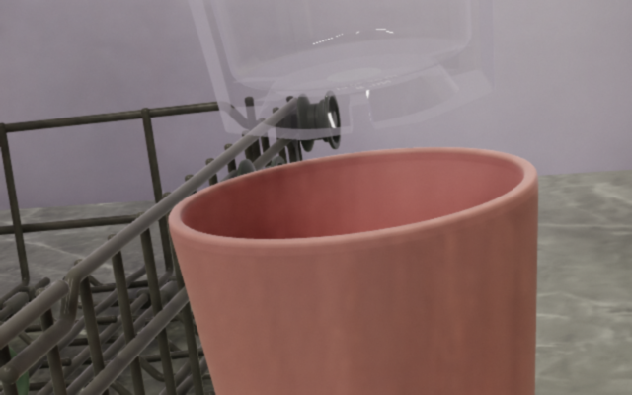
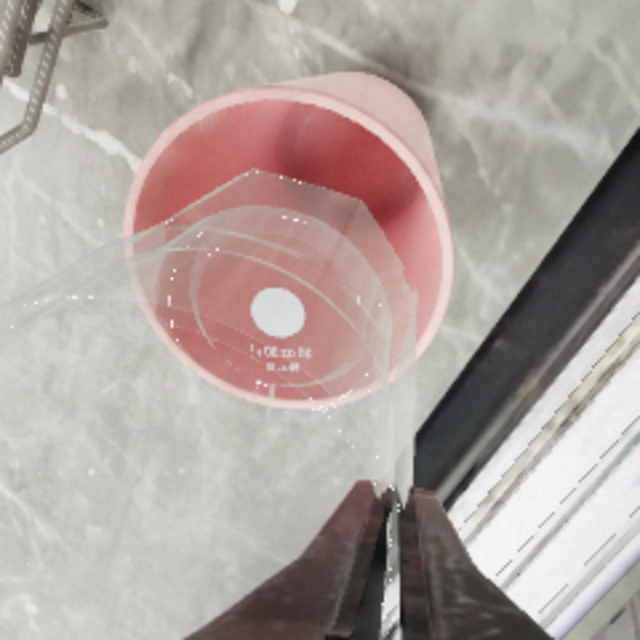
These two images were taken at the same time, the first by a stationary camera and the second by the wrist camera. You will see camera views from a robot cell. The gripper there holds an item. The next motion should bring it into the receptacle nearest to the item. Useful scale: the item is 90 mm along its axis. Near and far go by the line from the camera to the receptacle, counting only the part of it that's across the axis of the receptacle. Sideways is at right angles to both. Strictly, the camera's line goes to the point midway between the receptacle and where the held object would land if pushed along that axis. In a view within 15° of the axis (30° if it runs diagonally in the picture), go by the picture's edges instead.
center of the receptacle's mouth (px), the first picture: (351, 188)
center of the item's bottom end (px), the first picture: (358, 100)
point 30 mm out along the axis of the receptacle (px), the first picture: (334, 64)
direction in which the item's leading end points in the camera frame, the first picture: [0.15, 0.95, 0.28]
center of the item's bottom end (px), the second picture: (284, 301)
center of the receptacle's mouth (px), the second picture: (286, 262)
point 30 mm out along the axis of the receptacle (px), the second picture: (260, 304)
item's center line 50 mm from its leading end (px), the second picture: (223, 407)
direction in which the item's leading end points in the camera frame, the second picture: [0.13, -0.51, 0.85]
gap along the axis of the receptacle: 0.0211 m
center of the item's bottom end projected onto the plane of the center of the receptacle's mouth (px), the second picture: (300, 272)
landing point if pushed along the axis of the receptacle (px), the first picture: (369, 188)
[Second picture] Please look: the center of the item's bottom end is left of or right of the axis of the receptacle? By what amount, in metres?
right, 0.0046 m
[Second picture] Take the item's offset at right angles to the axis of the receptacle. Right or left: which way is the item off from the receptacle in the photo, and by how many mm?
Right, 4.6 mm
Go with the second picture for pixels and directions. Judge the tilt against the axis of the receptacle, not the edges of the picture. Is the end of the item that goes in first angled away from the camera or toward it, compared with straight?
toward
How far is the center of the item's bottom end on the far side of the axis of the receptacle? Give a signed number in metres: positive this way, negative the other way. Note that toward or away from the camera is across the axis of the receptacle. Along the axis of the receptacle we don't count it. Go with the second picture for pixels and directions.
0.0004
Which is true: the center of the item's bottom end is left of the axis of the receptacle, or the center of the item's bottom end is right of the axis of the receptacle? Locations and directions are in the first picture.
right
